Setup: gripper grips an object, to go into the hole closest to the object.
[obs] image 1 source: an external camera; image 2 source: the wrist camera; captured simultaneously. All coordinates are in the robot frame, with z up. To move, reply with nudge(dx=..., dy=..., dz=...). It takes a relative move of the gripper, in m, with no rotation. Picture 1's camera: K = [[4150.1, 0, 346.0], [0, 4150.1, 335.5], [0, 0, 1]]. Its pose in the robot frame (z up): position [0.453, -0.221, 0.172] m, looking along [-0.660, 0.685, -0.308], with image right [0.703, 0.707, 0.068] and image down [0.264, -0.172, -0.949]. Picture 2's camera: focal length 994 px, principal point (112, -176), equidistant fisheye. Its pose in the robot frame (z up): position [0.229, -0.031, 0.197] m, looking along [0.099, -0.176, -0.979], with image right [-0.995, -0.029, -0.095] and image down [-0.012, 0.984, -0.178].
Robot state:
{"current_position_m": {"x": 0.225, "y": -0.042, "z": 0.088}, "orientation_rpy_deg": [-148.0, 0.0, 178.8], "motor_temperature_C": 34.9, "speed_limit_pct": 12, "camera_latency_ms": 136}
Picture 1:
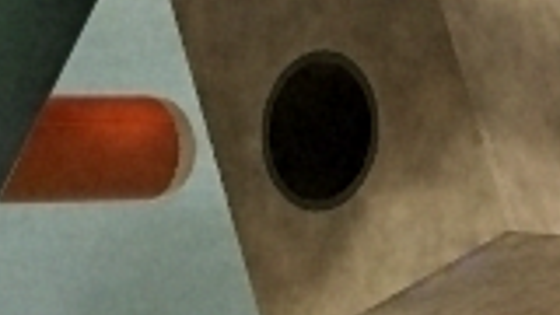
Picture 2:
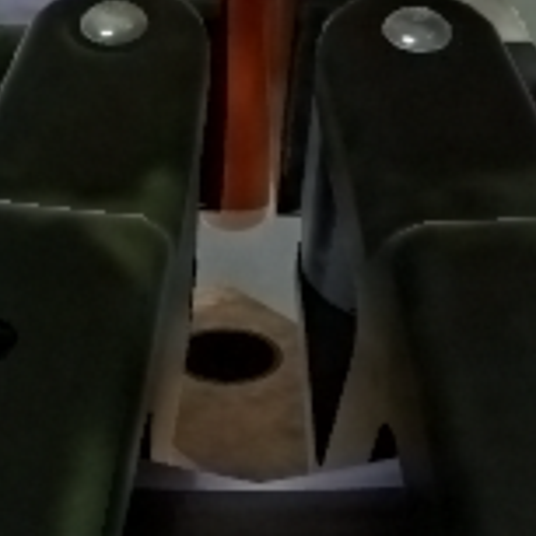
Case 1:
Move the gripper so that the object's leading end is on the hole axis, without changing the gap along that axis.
nudge(dx=0.000, dy=0.000, dz=0.002)
